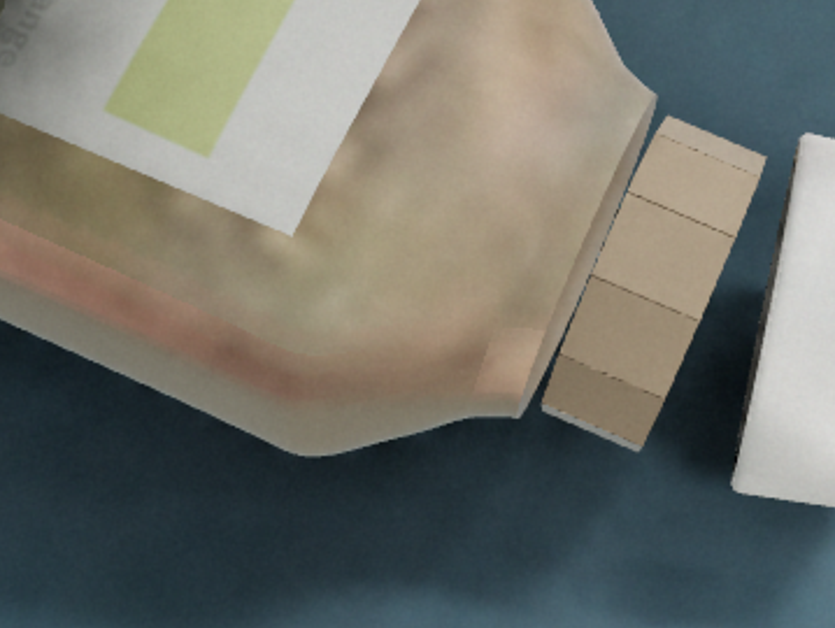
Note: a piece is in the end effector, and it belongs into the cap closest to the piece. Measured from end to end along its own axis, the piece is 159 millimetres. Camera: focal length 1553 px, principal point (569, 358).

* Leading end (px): (701, 306)
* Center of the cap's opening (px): (764, 312)
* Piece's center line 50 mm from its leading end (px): (292, 131)
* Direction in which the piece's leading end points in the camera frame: [0.92, 0.40, -0.04]
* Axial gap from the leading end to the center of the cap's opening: 7.1 mm
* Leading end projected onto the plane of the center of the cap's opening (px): (764, 319)
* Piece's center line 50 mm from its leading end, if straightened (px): (270, 224)
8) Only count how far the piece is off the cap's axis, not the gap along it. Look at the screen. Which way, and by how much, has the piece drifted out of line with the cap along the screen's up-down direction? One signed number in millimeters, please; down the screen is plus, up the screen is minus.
+0.7 mm
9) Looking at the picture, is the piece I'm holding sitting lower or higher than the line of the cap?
lower
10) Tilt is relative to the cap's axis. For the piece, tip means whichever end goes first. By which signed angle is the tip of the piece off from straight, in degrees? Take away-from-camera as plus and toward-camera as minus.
+2°
